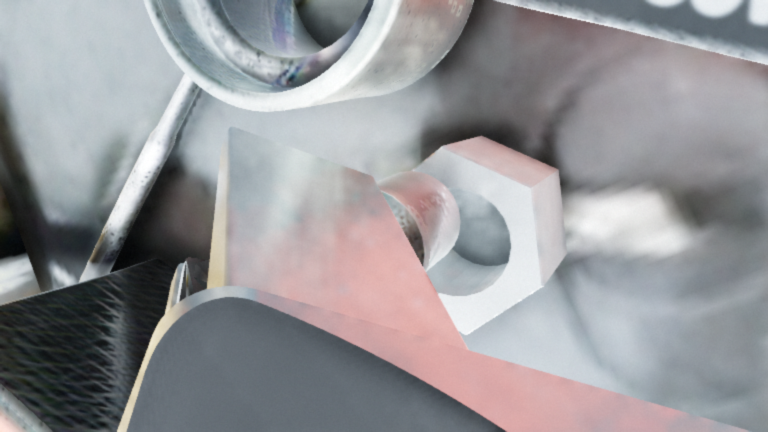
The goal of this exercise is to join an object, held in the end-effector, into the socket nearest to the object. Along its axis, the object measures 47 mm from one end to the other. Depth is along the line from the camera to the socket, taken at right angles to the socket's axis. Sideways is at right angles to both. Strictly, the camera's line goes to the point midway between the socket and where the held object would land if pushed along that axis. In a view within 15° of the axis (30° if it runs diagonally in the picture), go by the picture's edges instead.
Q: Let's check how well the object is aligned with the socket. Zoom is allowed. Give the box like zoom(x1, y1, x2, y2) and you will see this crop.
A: zoom(300, 70, 600, 370)
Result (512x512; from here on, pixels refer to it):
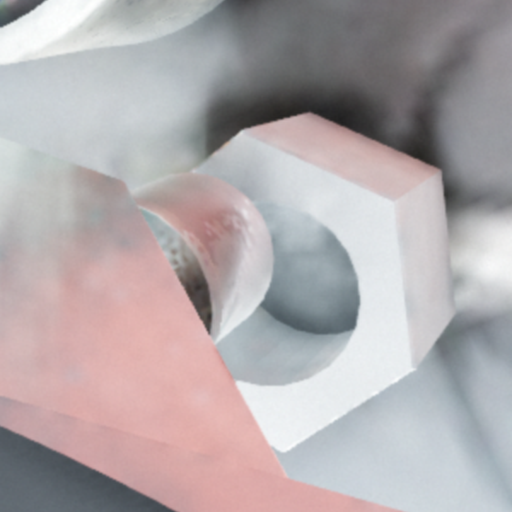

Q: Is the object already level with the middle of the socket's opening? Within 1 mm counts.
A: No

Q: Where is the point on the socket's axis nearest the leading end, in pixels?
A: [235, 313]

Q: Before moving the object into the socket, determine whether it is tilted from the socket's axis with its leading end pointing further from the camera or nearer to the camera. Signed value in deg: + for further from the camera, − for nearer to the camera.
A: -2

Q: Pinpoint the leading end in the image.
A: [192, 254]

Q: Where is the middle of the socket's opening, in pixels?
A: [262, 294]

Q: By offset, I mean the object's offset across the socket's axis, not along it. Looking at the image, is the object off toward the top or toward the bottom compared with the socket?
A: It's off toward the top of the image.

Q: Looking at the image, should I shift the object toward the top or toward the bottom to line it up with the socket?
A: Shift it toward the bottom of the image.

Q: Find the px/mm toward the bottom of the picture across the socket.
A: 8.1

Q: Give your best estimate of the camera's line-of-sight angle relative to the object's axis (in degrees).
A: 25 deg
